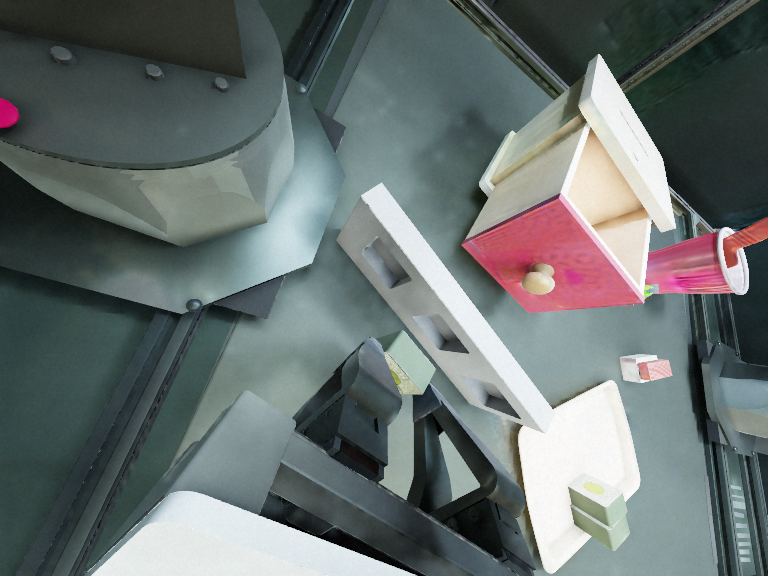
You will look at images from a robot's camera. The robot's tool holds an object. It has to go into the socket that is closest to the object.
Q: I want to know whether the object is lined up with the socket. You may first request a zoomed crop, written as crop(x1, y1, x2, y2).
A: crop(330, 240, 510, 420)
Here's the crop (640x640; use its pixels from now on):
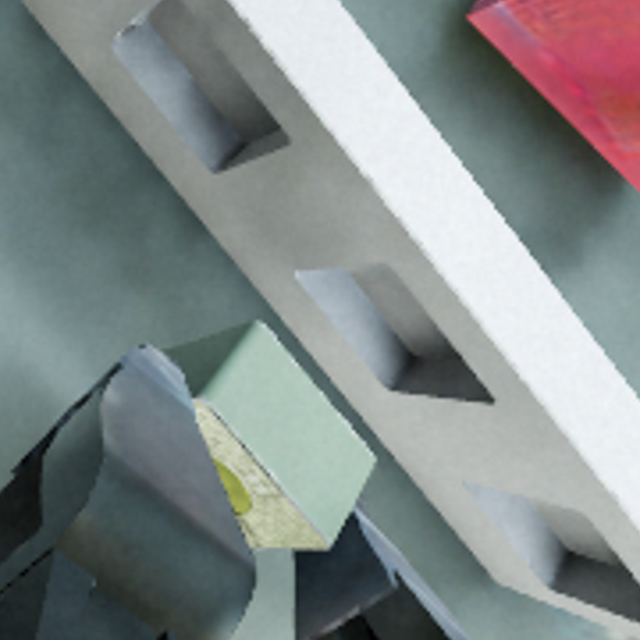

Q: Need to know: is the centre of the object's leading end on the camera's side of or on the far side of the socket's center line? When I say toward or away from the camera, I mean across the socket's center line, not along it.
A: Camera's side

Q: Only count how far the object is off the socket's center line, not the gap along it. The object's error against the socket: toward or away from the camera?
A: Toward

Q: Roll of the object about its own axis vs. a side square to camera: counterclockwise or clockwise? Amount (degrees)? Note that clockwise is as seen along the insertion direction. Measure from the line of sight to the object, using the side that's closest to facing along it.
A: Clockwise, 26 deg

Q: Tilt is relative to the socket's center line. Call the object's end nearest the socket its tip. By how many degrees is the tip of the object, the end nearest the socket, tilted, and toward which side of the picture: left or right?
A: 7° to the left

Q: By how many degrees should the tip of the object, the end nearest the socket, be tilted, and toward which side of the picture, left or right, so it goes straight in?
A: 7° to the right

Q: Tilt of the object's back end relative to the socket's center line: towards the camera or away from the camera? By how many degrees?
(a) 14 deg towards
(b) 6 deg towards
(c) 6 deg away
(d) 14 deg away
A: a
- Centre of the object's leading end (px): (262,401)
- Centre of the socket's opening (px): (387,333)
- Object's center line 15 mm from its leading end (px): (224,457)
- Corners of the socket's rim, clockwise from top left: (291,272), (387,262), (500,406), (387,391)
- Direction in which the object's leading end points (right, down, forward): [0.55, -0.55, 0.63]
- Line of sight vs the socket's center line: 65 deg
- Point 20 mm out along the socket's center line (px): (335,396)
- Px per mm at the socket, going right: 4.5
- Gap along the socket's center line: 34.7 mm
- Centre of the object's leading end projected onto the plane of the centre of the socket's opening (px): (361,289)
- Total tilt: 15 deg
